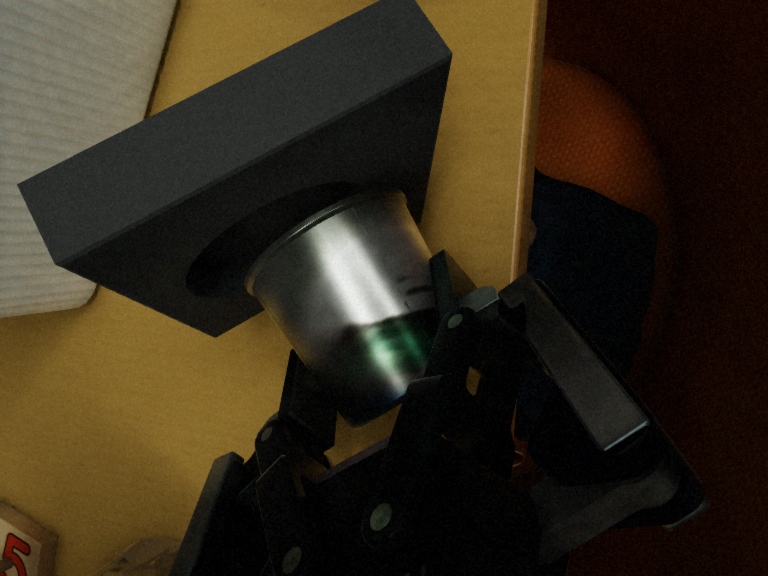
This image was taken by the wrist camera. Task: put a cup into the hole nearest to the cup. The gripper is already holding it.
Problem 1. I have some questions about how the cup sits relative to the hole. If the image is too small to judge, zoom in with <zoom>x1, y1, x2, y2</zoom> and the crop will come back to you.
<zoom>50, 30, 520, 500</zoom>
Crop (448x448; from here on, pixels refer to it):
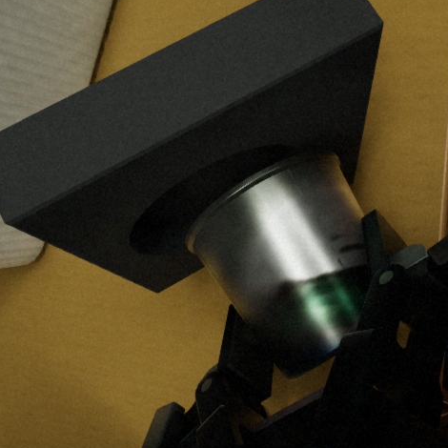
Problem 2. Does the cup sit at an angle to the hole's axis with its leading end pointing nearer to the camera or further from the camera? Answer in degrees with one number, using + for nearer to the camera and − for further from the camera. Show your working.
If it were straight, the cup would be seen about 72° from end-on
It's seen about 73° from end-on
Its tail end leans 73 - 72 = 1° further from the camera, so its leading end points nearer to the camera
=> +1
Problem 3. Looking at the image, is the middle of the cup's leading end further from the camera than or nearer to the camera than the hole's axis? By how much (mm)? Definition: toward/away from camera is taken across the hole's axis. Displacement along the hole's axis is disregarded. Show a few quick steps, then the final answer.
Leading end at (264, 203), hole at (220, 204)
Gap along the axis ≈ 3.0 mm
Pushed straight in, it lands at (260, 197)
Its miss has a component of 13.9 px further from the camera
Scale that way ≈ 0.9 px/mm
Offset = 13.9 / 0.9 = 15.4 mm
=> Further, 15.4 mm
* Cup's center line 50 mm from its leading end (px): (331, 313)
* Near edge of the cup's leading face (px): (251, 175)
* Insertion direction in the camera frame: [-0.51, -0.84, 0.19]
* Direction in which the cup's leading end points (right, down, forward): [-0.52, -0.83, 0.18]
